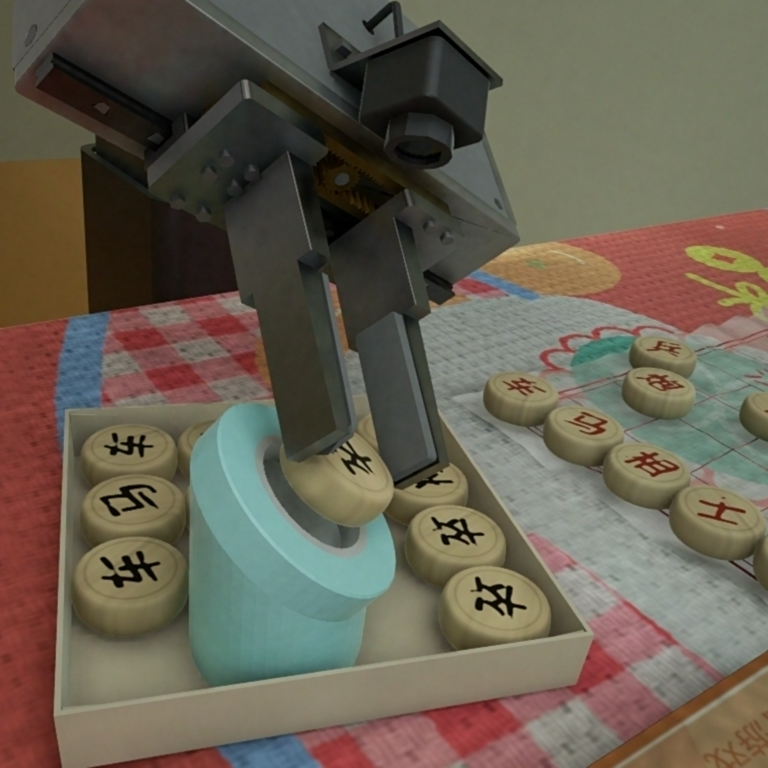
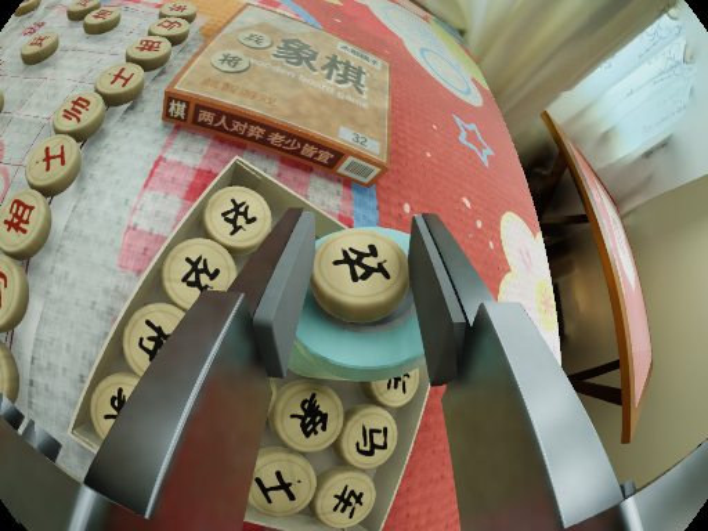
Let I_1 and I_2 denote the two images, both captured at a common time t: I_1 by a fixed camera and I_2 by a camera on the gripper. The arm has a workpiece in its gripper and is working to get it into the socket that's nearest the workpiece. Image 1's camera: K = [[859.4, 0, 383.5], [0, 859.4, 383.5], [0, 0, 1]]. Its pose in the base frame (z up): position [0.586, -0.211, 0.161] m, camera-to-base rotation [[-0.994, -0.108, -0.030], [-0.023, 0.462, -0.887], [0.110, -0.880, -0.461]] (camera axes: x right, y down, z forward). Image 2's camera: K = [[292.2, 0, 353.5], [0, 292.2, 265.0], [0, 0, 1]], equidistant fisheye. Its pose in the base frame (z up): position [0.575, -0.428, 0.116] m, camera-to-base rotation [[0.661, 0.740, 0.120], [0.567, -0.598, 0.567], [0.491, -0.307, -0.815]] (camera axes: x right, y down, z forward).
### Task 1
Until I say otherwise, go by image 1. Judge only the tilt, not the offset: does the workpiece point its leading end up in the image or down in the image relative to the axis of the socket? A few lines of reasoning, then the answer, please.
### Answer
Leading end at (322, 486)
10 mm back along its center line: (348, 458)
If it were straight, that would be at (351, 461)
The difference has a component of 4.2 px up in the image
At about 4.28 px/mm, that's 4.2 / 4.28 = 1.0 mm
Its tail end leans asin(1.0 / 10) = 6° that way, so its leading end points down in the image
=> down
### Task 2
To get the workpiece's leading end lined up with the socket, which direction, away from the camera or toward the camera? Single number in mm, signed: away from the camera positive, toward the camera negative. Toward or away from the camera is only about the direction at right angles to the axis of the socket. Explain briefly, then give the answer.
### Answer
Image 1: leading end at (322, 486), socket at (313, 493)
Image 2: leading end at (359, 285), socket at (368, 283)
Let g be the gap along the axis, d the offset away from image 1's camera, and s the offset downward in image 1
s ≈ 0.2 mm
In image 1 it looks 2.8 mm out along the axis: 0.89 g + 0.45 d = 2.8
In image 2 it looks -2.8 mm across the axis (right is positive): -0.82 d - 0.58 s = -2.8
Solving: g = 1.5 mm, d = 3.3 mm
=> -3.3
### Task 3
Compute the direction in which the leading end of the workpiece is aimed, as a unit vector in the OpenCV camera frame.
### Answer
[-0.63, 0.70, 0.32]
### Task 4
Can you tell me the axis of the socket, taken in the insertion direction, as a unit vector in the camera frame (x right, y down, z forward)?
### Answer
[-0.70, 0.64, 0.32]
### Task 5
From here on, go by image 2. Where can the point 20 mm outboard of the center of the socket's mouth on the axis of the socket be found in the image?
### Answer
(367, 234)
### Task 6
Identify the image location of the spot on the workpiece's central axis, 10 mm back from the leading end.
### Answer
(360, 264)
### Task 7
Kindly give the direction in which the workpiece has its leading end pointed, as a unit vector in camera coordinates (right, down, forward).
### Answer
[-0.02, 0.63, 0.78]
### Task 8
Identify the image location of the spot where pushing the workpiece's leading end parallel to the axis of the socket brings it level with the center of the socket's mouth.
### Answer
(359, 288)
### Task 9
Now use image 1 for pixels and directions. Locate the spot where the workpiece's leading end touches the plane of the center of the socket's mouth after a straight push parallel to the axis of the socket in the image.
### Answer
(318, 490)
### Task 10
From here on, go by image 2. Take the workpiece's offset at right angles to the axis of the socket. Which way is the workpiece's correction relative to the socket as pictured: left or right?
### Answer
Right
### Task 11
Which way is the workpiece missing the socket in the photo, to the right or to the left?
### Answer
It's missing it to the left.
